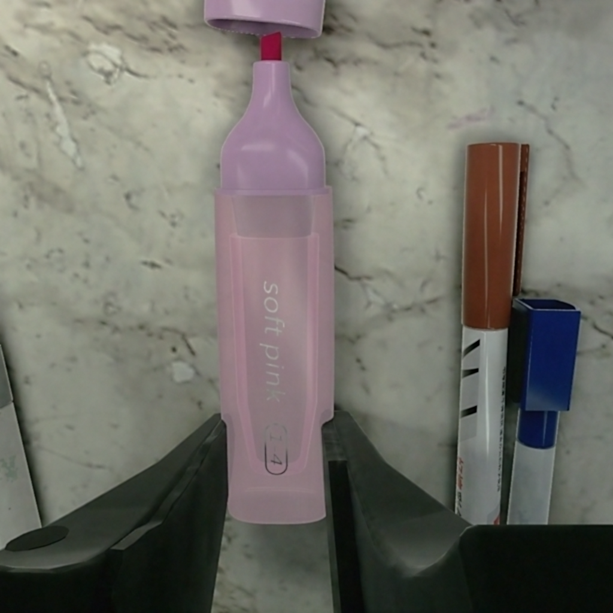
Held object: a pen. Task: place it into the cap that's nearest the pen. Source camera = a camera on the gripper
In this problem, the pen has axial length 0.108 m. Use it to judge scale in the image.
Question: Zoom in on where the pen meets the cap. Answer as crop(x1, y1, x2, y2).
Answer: crop(180, 0, 450, 270)
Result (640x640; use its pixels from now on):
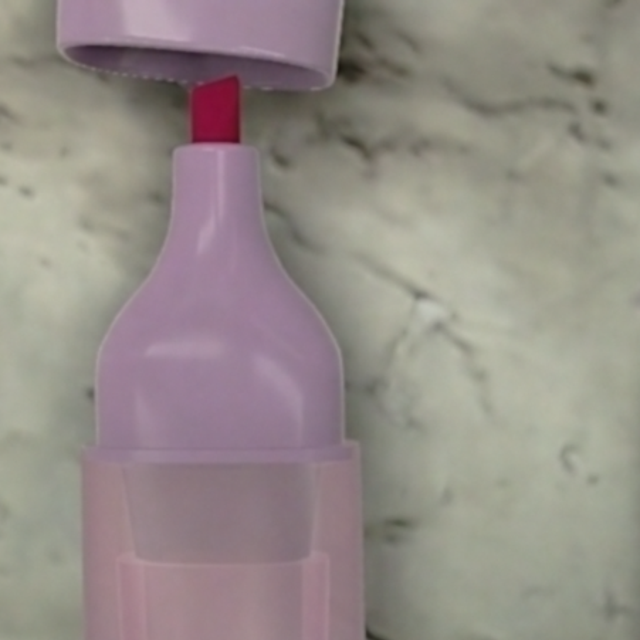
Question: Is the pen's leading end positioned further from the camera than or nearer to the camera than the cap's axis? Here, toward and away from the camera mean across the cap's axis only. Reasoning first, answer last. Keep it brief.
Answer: Leading end at (215, 74), cap at (197, 67)
Gap along the axis ≈ 1.1 mm
Pushed straight in, it lands at (216, 60)
Its miss has a component of 9.2 px nearer to the camera
Scale that way ≈ 2.28 px/mm
Offset = 9.2 / 2.28 = 4.0 mm
Answer: nearer
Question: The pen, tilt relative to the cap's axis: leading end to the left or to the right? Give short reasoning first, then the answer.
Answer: Leading end at (215, 74)
30 mm back along its center line: (221, 440)
If it were straight, that would be at (190, 439)
The difference has a component of 31.9 px to the right
At about 11.29 px/mm, that's 31.9 / 11.29 = 2.8 mm
Its tail end leans asin(2.8 / 30) = 5° that way, so its leading end points to the left
Answer: left
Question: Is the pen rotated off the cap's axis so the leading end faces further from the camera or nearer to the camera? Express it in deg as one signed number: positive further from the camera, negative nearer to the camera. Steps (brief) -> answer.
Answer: Leading end at (215, 74)
30 mm back along its center line: (221, 440)
If it were straight, that would be at (190, 439)
The difference has a component of 0.3 px further from the camera
At about 0.69 px/mm, that's 0.3 / 0.69 = 0.4 mm
Its tail end leans asin(0.4 / 30) = 1° that way, so its leading end points nearer to the camera
Answer: -1
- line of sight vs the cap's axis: 80°
